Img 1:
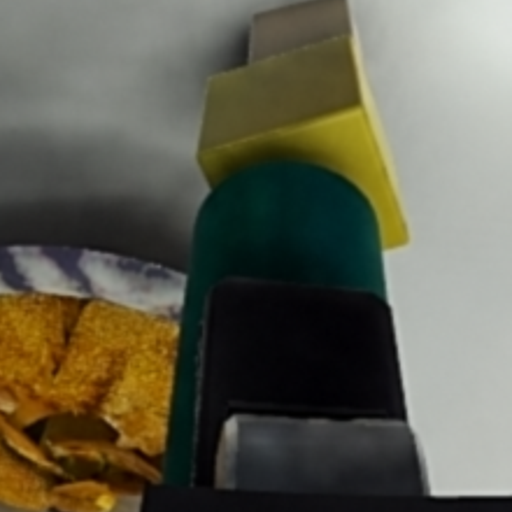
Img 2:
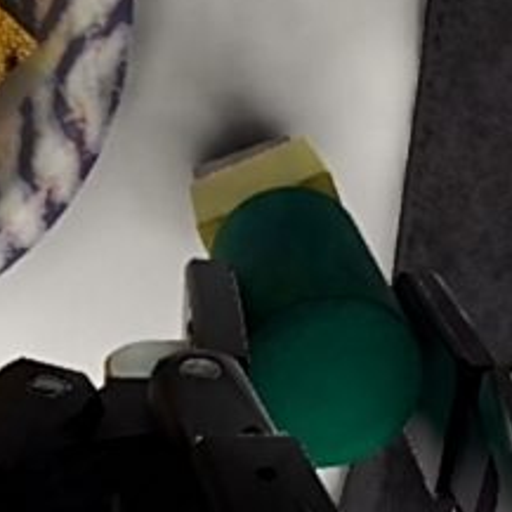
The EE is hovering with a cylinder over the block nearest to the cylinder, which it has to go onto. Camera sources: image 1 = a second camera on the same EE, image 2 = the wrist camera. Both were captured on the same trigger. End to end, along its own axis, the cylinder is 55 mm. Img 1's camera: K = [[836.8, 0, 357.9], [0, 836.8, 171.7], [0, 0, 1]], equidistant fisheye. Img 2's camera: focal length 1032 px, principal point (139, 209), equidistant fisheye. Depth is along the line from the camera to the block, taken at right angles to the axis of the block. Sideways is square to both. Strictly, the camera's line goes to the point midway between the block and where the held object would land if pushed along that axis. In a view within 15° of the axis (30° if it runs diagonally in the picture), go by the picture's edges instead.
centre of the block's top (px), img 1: (306, 203)
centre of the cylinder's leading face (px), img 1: (286, 235)
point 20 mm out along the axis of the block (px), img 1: (308, 278)
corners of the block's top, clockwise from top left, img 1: (193, 155), (367, 105), (411, 247), (253, 288)
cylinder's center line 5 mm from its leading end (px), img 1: (287, 255)
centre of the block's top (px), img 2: (287, 259)
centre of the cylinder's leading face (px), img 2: (286, 257)
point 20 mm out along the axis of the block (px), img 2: (307, 297)
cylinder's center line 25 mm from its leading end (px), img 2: (303, 309)
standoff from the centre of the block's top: 7 mm
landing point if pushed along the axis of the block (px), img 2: (280, 245)
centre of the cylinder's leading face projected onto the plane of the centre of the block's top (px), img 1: (287, 210)

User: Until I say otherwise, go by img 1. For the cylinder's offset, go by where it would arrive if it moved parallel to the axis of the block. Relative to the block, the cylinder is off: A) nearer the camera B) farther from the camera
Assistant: B

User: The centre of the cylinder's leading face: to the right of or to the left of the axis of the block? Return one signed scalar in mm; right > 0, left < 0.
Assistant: -3

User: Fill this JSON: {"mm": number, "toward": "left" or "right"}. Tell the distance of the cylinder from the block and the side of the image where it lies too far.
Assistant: {"mm": 3, "toward": "left"}

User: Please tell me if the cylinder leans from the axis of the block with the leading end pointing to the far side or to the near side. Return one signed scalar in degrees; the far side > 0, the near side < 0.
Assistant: -4

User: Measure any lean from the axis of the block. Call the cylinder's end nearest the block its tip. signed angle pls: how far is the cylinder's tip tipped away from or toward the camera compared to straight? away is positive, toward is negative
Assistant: -4°

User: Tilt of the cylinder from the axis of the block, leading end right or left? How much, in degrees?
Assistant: 1 degree left
